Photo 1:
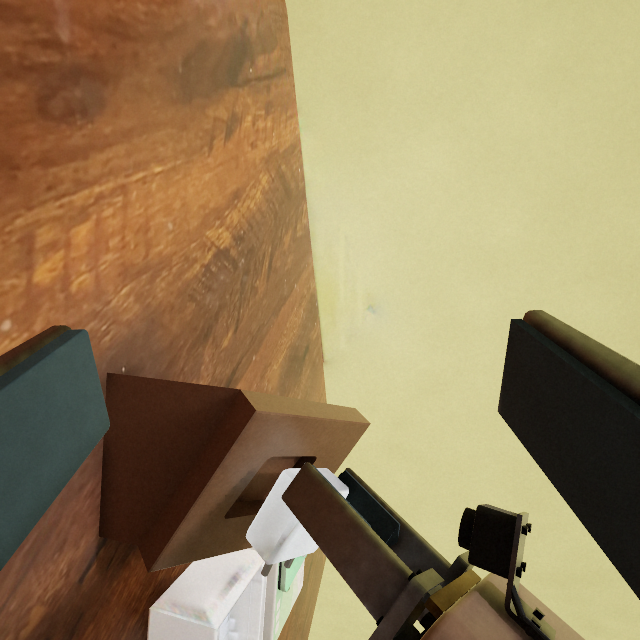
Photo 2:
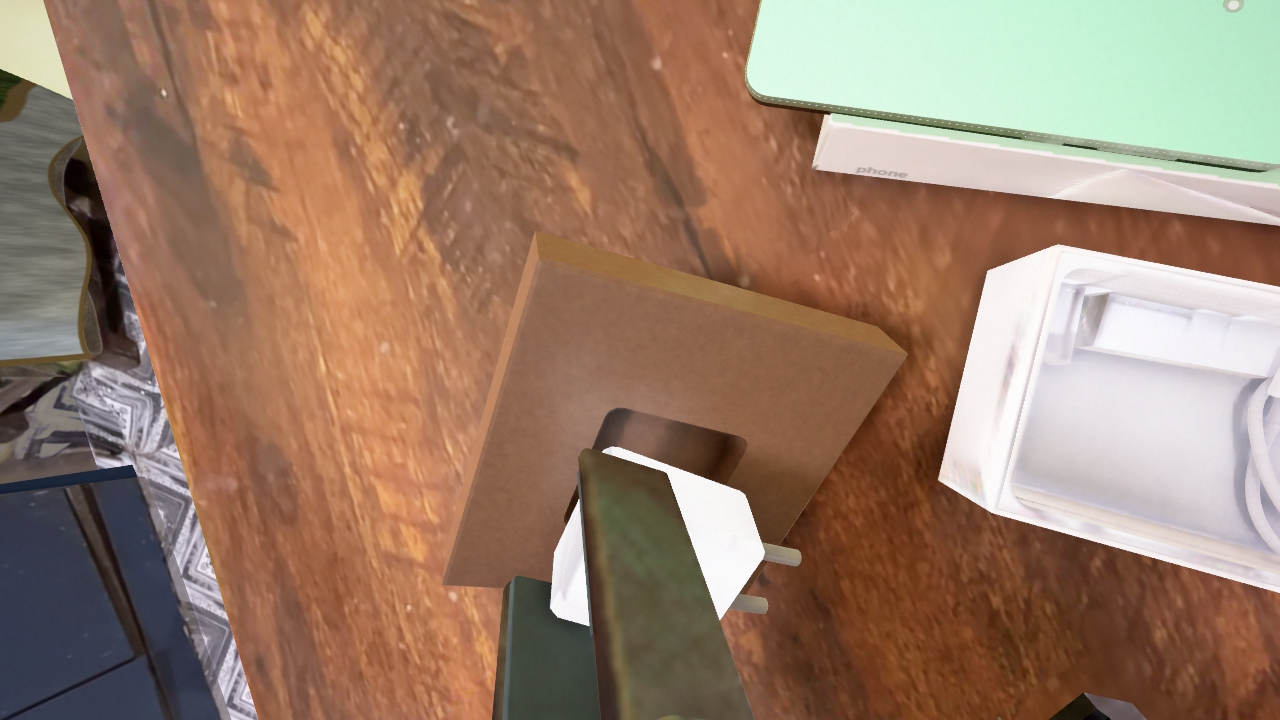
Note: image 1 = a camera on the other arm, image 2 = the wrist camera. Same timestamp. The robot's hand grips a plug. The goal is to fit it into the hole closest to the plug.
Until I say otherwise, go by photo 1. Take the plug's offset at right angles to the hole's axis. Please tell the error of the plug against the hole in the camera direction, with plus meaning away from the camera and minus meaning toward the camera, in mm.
-4.6 mm

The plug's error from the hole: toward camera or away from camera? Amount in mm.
Toward camera, 4.6 mm.

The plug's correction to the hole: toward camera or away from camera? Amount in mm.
Away from camera, 4.6 mm.

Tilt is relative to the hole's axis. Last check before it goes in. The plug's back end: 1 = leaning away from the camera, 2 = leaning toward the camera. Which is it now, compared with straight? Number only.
2

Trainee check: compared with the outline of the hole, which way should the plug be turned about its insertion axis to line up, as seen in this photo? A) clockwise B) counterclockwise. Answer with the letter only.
B

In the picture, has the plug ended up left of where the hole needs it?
No

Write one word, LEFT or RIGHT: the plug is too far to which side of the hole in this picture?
RIGHT

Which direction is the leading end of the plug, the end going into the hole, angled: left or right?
left

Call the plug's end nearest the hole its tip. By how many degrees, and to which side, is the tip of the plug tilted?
8° to the left
